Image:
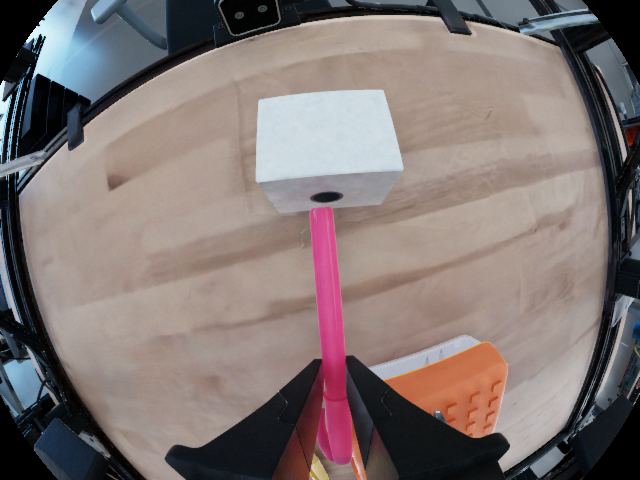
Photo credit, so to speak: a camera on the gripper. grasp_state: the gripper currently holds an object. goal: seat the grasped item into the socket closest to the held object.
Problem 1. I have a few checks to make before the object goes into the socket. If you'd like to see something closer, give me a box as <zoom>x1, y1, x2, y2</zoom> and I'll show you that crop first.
<zoom>220, 140, 360, 280</zoom>
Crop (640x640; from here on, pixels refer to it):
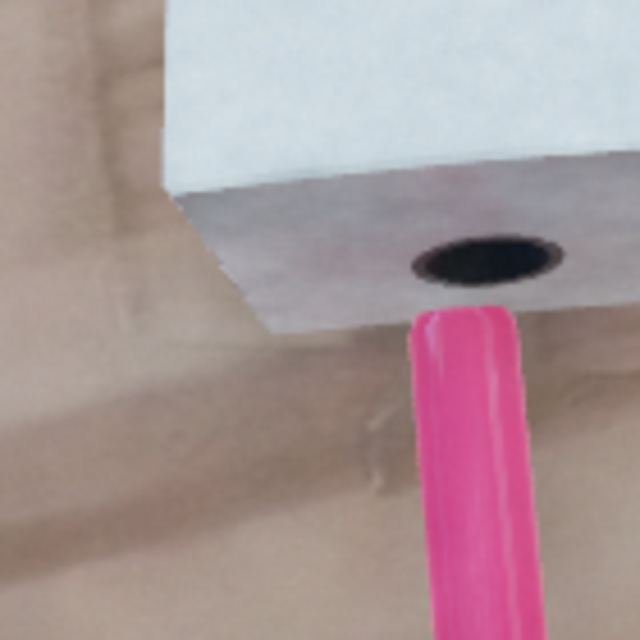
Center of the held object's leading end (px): [461, 312]
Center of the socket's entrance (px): [488, 262]
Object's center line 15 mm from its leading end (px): [476, 482]
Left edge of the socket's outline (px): [424, 268]
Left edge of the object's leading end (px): [407, 317]
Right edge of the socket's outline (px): [551, 257]
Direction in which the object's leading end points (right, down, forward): [-0.09, -1.00, -0.02]
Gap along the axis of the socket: 6.5 mm
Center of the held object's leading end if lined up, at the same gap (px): [494, 328]
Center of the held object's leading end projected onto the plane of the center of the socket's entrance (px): [455, 243]

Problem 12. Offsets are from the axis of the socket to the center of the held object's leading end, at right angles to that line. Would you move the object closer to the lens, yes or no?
No

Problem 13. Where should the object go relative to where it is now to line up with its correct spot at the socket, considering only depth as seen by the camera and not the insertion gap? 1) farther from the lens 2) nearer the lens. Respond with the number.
1

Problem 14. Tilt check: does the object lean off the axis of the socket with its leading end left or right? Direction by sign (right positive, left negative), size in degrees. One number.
0

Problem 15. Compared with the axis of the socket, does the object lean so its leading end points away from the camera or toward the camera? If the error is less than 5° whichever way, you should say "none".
Toward

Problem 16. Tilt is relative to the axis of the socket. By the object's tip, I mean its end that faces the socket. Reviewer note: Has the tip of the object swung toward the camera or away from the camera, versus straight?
The tip has swung 11° toward the camera.
